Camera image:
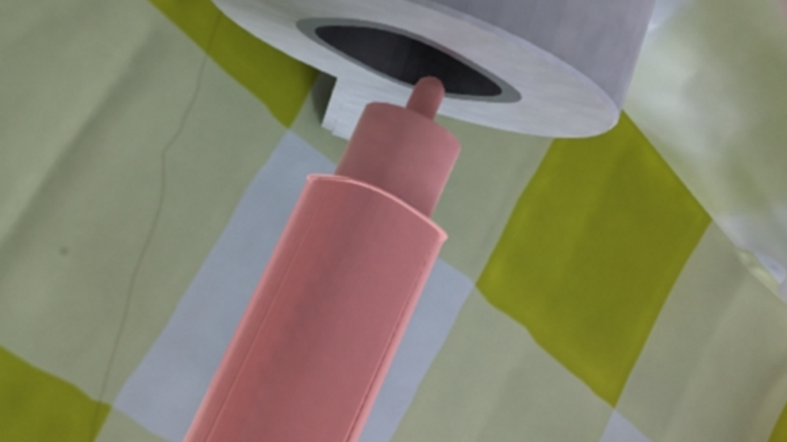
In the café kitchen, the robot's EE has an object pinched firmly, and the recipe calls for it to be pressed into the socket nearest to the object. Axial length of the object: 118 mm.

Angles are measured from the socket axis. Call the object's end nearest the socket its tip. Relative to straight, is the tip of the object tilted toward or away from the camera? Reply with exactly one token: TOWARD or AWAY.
AWAY

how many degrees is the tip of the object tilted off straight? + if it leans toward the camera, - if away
-8.0°

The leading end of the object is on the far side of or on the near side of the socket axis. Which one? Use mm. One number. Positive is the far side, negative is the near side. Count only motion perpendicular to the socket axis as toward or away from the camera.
-1.8

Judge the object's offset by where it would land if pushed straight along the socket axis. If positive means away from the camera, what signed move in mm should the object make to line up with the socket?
+1.8 mm

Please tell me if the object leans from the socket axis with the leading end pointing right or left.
Right

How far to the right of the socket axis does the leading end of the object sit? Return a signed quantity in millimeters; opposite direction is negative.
3.4

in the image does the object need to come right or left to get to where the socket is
left

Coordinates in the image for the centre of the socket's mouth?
[407, 62]

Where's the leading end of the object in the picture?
[435, 78]

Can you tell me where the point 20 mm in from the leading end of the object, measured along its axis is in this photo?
[361, 241]

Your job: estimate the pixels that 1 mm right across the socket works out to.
9.0

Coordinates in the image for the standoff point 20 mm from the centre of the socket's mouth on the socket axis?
[349, 231]

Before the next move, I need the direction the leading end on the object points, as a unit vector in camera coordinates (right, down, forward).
[0.39, -0.88, 0.29]

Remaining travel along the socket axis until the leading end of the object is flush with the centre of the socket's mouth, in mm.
1.1 mm

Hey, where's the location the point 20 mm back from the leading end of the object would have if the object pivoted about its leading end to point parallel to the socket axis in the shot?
[376, 251]

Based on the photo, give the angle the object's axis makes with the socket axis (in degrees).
9.6
